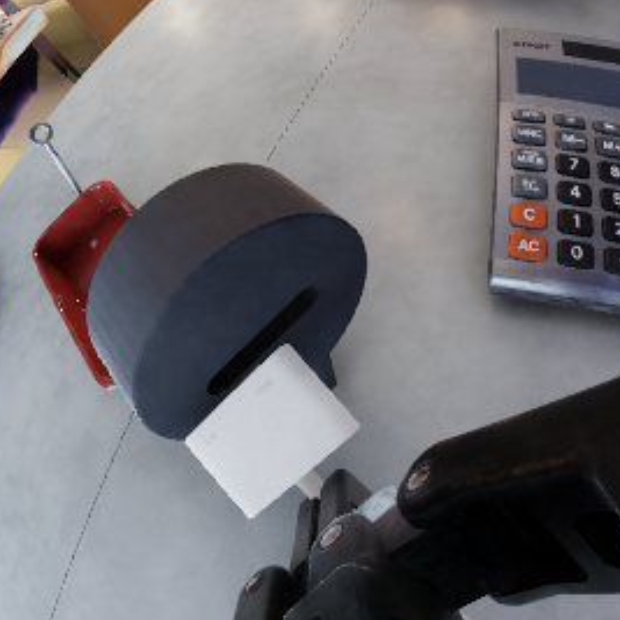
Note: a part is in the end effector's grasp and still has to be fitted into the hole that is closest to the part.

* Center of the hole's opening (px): (263,341)
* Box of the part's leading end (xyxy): [180, 343, 291, 444]
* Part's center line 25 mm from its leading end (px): (300,471)
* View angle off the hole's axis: 59°
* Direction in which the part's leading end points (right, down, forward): [-0.66, -0.75, 0.07]
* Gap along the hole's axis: 6.4 mm
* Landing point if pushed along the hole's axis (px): (219,377)
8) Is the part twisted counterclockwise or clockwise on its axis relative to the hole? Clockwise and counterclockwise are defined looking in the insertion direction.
Counterclockwise
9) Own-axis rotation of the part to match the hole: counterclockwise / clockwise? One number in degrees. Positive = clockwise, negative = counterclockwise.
14
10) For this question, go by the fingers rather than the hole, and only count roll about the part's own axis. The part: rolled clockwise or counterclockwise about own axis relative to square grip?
Counterclockwise
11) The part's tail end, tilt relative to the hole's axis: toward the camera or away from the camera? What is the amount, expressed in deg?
Away, 19°
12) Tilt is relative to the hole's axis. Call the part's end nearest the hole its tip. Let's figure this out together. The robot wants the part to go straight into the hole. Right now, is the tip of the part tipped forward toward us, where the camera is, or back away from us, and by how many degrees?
Forward toward us, 19 degrees.
